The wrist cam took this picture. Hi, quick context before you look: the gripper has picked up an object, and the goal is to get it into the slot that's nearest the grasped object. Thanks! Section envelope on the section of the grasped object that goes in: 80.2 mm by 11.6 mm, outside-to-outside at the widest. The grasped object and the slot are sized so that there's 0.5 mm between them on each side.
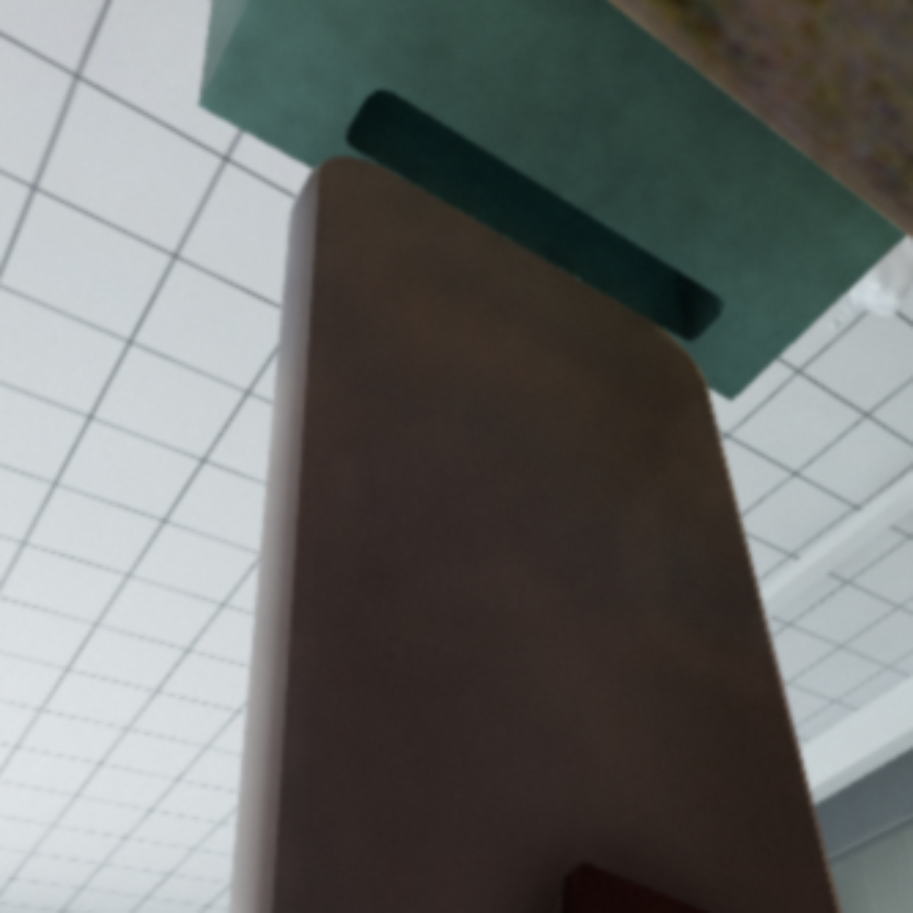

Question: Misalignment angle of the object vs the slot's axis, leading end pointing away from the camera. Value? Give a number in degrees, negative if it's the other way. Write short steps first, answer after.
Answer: Leading end at [514, 270]
50 mm back along its center line: [535, 458]
If it were straight, that would be at [536, 474]
The difference has a component of 15.4 px towards the camera
At about 4.45 px/mm, that's 15.4 / 4.45 = 3.5 mm
Its rear end leans asin(3.5 / 50) = 4° that way, so its leading end points away from the camera
Final answer: 4

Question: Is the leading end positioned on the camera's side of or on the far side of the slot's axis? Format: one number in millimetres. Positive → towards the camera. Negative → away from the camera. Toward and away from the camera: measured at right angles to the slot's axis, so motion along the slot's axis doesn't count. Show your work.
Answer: Leading end at [514, 270], slot at [554, 230]
Gap along the axis ≈ 14.2 mm
Pushed straight in, it lands at [509, 221]
Its miss has a component of 13.3 px towards the camera
Scale that way ≈ 4.66 px/mm
Offset = 13.3 / 4.66 = 2.9 mm
Final answer: 2.9

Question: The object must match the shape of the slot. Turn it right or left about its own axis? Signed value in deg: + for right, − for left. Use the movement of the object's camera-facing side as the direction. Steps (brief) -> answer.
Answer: Across its leading end, its midline runs from [345, 175] to [655, 349]
Matched to the slot, that would run from [347, 171] to [653, 352]
So it's rolled about 1° left
Final answer: 1

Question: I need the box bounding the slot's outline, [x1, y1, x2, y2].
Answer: [340, 81, 731, 344]

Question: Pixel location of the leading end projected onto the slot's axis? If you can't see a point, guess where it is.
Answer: [561, 279]
